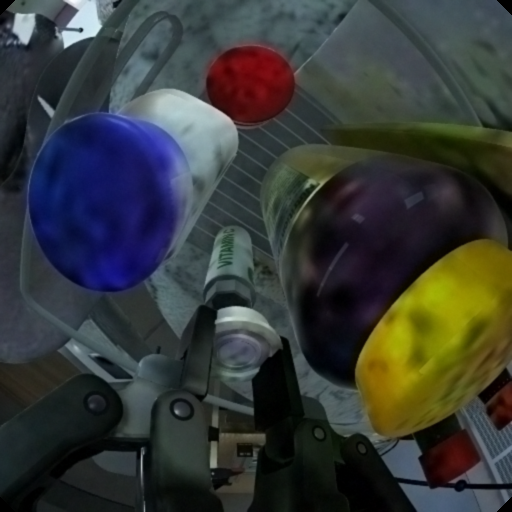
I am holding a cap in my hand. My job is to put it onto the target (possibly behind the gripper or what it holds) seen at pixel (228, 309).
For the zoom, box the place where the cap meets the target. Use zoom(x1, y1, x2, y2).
zoom(180, 260, 300, 380)
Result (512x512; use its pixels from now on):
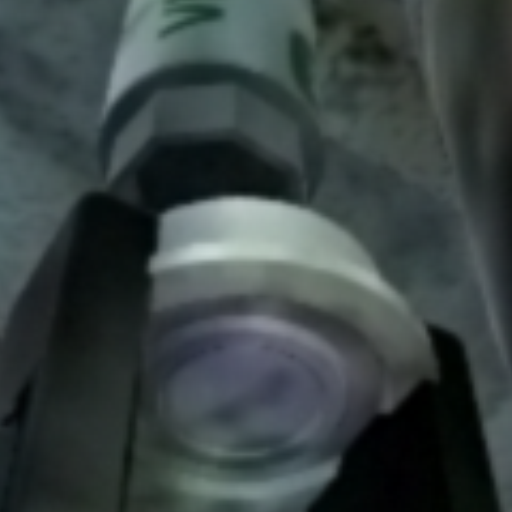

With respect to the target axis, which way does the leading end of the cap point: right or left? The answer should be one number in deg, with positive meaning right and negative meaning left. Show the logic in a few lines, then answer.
Leading end at (238,312)
10 mm back along its center line: (241,384)
If it were straight, that would be at (237,389)
The difference has a component of 3.5 px right
At about 11.08 px/mm, that's 3.5 / 11.08 = 0.3 mm
Its back end leans asin(0.3 / 10) = 2° that way, so its leading end points left
Answer: -2

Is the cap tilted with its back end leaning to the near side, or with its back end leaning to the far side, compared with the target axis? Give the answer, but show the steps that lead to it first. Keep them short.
Leading end at (238,312)
10 mm back along its center line: (241,384)
If it were straight, that would be at (237,389)
The difference has a component of 4.8 px to the near side
At about 7.04 px/mm, that's 4.8 / 7.04 = 0.7 mm
Its back end leans asin(0.7 / 10) = 4° that way, so its leading end points to the far side
Answer: Near side

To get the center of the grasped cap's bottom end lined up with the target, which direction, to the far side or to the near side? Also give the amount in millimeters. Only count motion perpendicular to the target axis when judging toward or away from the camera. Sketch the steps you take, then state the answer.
Leading end at (238,312), target at (208,210)
Gap along the axis ≈ 19.2 mm
Pushed straight on, it lands at (240,191)
Its miss has a component of 20.3 px to the near side
Scale that way ≈ 6.8 px/mm
Offset = 20.3 / 6.8 = 3.0 mm
Answer: Far side, 3.0 mm

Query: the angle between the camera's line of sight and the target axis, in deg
40 degrees

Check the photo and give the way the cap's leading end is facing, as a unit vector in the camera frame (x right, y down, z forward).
[-0.09, -0.39, 0.91]

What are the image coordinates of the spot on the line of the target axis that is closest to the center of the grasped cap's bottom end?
(201,331)
